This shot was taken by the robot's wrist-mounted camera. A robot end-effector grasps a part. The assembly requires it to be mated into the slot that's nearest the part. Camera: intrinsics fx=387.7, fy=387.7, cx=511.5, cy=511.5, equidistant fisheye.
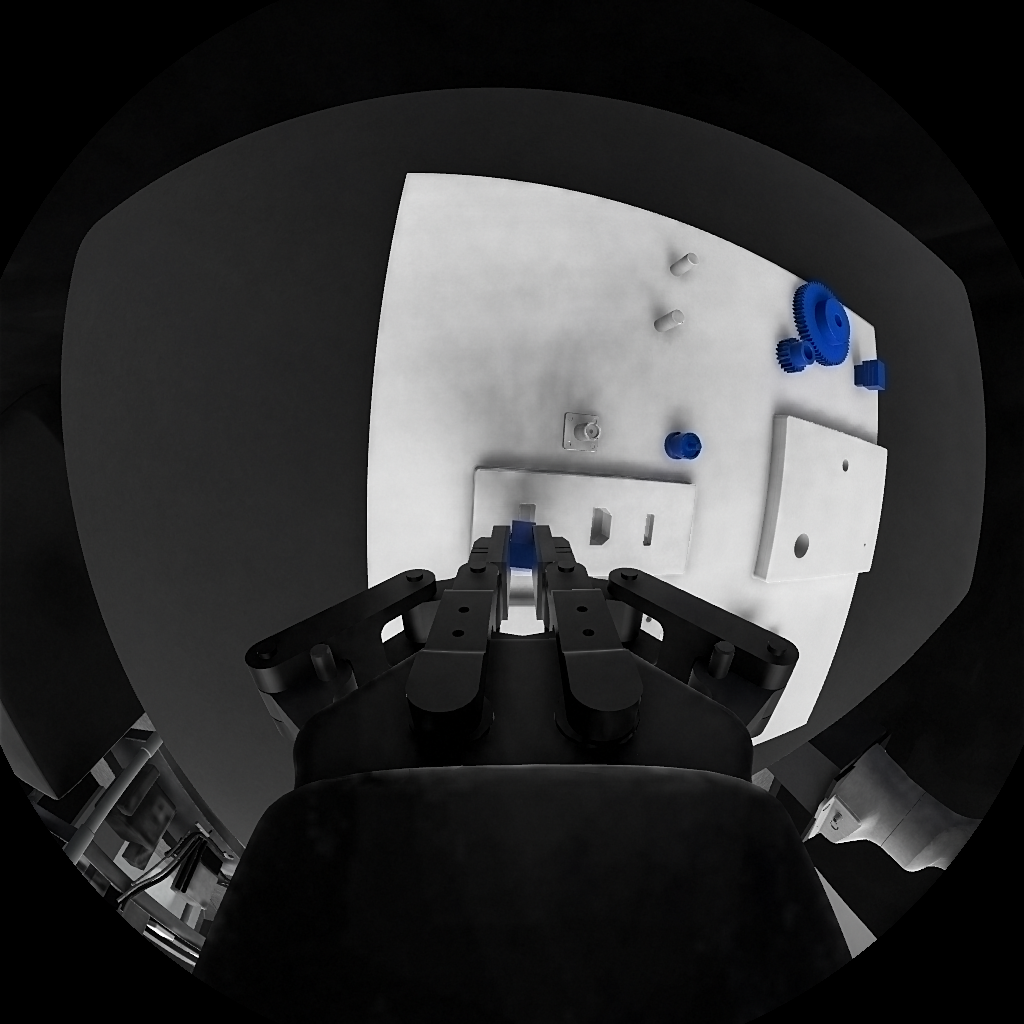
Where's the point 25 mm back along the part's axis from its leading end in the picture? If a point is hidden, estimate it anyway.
(521,555)

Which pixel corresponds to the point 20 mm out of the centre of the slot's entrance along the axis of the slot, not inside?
(535,534)

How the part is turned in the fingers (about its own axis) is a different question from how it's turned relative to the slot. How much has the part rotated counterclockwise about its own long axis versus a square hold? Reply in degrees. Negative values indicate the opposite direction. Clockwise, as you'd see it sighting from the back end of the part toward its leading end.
-7

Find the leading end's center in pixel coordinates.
(521,540)

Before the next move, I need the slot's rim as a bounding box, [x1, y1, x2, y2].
[516, 503, 535, 545]

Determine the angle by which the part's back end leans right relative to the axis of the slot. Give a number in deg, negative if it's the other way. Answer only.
-10

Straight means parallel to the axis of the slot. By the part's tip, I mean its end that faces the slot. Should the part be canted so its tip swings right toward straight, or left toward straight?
Left

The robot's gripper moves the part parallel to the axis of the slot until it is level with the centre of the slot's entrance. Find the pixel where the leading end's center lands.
(518,536)

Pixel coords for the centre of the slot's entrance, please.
(526,524)

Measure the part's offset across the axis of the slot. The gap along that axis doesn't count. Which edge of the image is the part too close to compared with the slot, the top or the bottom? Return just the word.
bottom

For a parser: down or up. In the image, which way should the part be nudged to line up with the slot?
up

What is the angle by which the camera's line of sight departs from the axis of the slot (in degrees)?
16°

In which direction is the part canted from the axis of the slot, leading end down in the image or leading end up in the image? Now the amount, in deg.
Down, 1°

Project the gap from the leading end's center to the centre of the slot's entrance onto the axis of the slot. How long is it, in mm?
7.2 mm

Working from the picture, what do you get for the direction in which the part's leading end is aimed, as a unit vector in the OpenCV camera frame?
[0.02, -0.16, 0.99]
